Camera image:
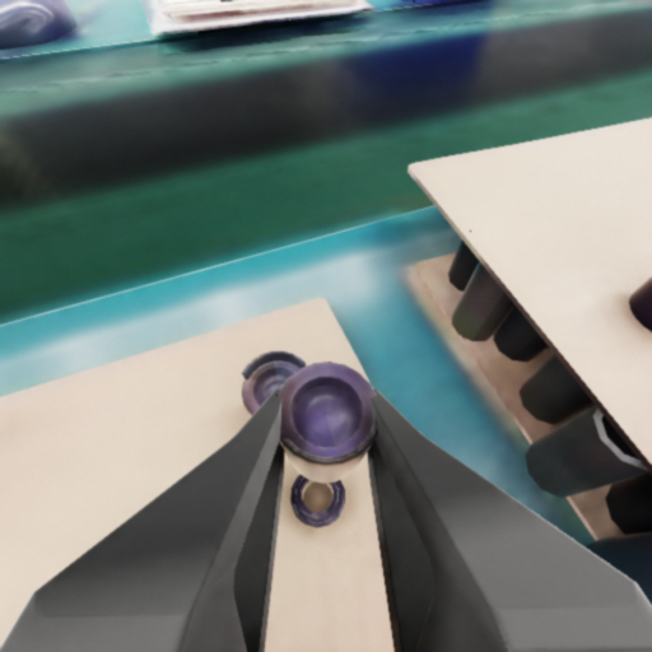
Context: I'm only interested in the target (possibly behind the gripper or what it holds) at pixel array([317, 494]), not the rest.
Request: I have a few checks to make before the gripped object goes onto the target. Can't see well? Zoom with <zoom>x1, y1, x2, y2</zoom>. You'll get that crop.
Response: <zoom>220, 340, 440, 560</zoom>
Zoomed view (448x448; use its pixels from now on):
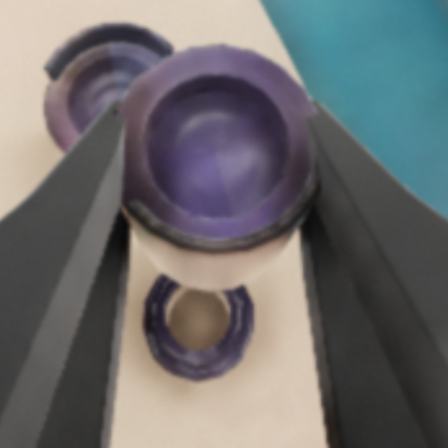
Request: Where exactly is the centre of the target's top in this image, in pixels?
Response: [198, 313]
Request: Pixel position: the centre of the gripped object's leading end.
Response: [212, 204]
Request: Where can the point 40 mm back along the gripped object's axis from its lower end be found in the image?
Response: [216, 149]
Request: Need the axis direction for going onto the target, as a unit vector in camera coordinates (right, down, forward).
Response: [-0.01, 0.57, 0.82]
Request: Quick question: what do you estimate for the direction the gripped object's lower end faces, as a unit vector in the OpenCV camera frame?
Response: [-0.01, 0.48, 0.88]
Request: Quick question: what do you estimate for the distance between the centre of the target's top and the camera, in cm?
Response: 17.6 cm
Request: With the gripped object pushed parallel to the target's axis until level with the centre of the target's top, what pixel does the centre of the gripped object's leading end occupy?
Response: [211, 250]
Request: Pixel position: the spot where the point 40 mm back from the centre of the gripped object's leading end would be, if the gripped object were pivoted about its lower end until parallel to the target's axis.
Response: [214, 121]
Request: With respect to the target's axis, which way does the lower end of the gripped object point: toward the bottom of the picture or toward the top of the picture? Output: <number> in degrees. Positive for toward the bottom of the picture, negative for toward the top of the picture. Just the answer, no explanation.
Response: -6.0
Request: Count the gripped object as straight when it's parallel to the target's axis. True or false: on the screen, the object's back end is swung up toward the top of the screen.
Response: False
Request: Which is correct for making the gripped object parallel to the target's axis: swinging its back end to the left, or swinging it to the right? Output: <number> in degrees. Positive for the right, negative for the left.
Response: -0.4
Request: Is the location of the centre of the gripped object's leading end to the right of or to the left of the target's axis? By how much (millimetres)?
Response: right, 3.0 mm
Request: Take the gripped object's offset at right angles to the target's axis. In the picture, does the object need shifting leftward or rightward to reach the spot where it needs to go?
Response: It needs shifting leftward.
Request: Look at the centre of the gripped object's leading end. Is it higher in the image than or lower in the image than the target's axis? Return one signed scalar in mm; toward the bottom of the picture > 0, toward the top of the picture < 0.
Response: -13.4
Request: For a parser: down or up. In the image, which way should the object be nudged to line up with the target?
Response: down
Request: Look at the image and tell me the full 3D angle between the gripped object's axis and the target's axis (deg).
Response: 6.0°
